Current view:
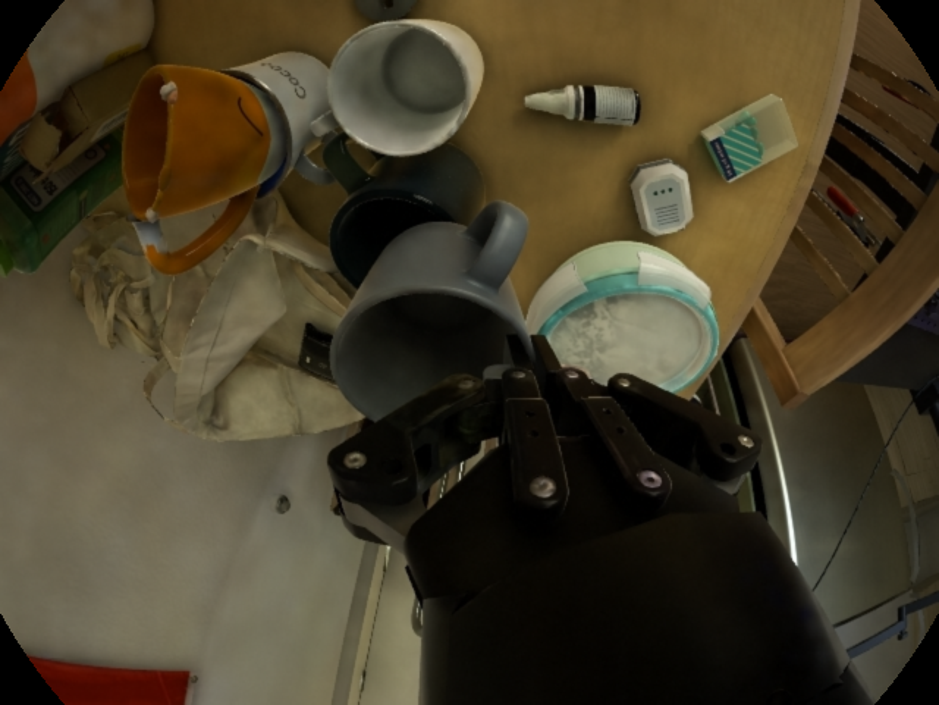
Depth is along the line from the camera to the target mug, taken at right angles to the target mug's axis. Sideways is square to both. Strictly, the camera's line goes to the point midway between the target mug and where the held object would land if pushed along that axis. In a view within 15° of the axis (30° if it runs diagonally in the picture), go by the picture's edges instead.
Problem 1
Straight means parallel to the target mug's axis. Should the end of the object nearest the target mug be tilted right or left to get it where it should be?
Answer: right
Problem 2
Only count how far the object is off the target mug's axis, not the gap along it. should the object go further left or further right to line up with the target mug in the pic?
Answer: further left
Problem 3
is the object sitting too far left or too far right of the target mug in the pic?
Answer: too far right
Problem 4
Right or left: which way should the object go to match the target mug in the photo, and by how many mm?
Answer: Left, 31.5 mm
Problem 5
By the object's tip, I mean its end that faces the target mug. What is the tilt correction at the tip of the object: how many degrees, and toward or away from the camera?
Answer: 14° toward the camera
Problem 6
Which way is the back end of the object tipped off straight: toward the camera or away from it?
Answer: The back end is tipped toward the camera.
